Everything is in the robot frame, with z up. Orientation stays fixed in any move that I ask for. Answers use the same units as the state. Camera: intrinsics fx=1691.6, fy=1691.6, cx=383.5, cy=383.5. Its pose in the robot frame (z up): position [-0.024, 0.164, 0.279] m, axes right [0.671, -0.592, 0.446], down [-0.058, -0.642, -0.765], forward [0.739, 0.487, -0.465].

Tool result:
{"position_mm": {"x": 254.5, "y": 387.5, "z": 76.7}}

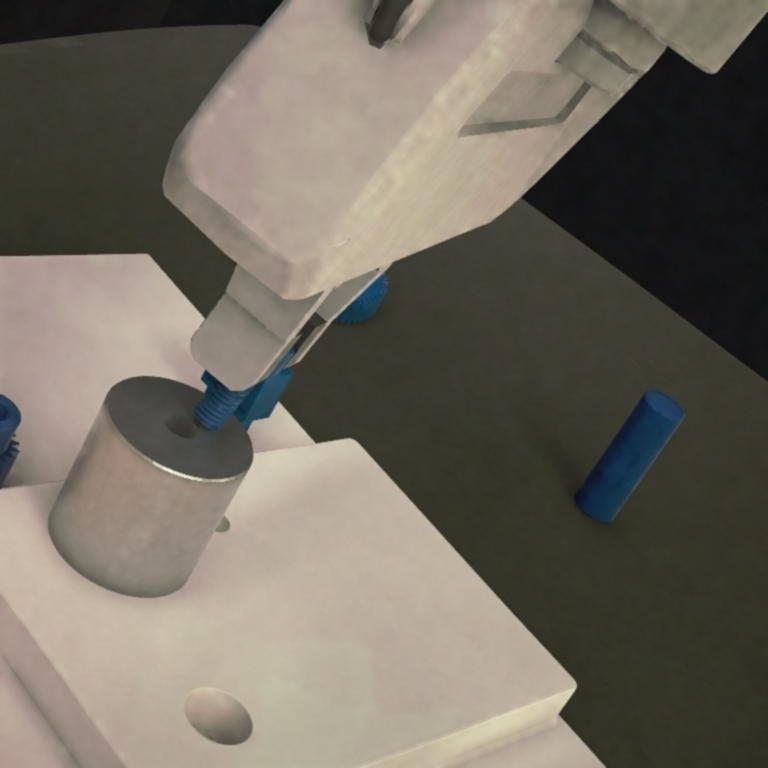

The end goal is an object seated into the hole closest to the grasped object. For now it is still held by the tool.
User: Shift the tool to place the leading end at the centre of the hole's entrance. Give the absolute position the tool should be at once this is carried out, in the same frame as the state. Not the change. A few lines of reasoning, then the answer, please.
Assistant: Now at {"x": 254.5, "y": 387.5, "z": 76.7}
Move by {"x": -7.6, "y": -0.3, "z": -1.1}
x: 254.5 - 7.6 = 246.9
y: 387.5 - 0.3 = 387.2
z: 76.7 - 1.1 = 75.6
Answer: {"x": 246.9, "y": 387.2, "z": 75.6}
